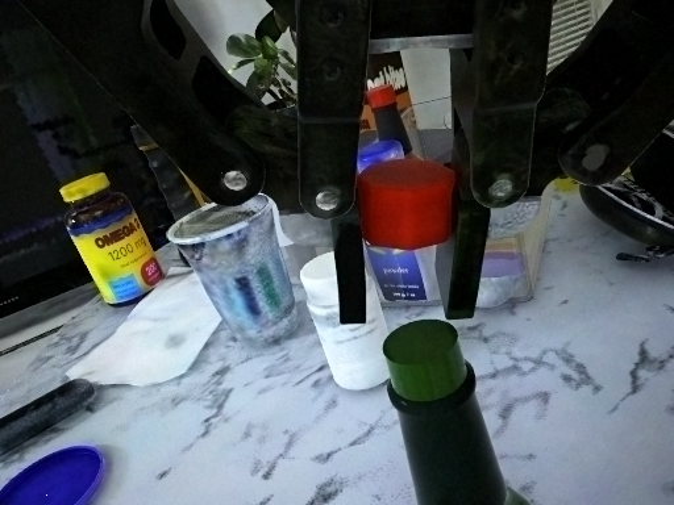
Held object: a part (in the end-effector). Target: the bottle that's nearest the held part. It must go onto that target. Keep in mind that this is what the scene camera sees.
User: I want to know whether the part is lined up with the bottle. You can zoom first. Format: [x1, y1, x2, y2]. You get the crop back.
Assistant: [230, 80, 570, 420]
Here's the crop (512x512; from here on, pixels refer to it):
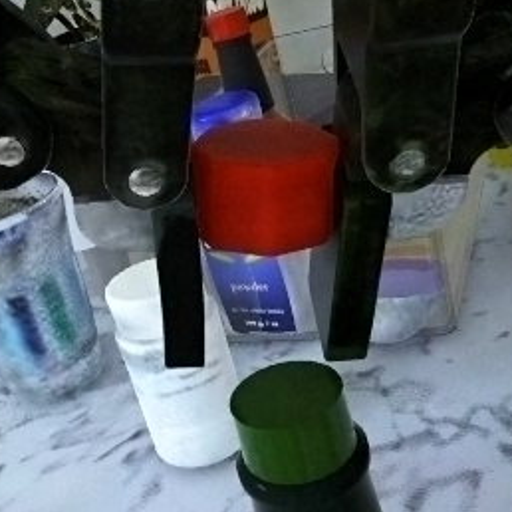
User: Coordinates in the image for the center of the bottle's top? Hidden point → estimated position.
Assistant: (284, 393)
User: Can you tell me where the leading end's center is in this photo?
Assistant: (263, 223)
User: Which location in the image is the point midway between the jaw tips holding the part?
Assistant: (260, 324)
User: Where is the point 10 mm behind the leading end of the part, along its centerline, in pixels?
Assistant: (263, 166)
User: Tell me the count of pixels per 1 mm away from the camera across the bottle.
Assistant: 3.2
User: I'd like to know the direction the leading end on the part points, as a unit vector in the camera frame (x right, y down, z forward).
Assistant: [0.06, 0.89, 0.45]
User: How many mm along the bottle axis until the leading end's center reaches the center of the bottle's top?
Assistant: 29.8 mm
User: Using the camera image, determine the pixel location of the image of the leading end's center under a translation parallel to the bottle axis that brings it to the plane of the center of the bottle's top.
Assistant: (303, 373)
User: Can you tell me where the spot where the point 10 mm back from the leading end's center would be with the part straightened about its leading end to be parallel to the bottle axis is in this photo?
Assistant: (248, 168)
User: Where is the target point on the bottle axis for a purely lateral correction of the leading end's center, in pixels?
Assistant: (242, 241)
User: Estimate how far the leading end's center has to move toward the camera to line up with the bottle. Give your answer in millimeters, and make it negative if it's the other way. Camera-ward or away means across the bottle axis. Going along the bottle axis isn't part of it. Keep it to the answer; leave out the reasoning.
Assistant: 4.7
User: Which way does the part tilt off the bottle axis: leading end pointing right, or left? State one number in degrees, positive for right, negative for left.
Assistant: -13.2
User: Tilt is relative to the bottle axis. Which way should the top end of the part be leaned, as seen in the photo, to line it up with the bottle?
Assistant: Left
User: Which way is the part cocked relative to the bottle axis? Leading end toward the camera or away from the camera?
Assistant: Away
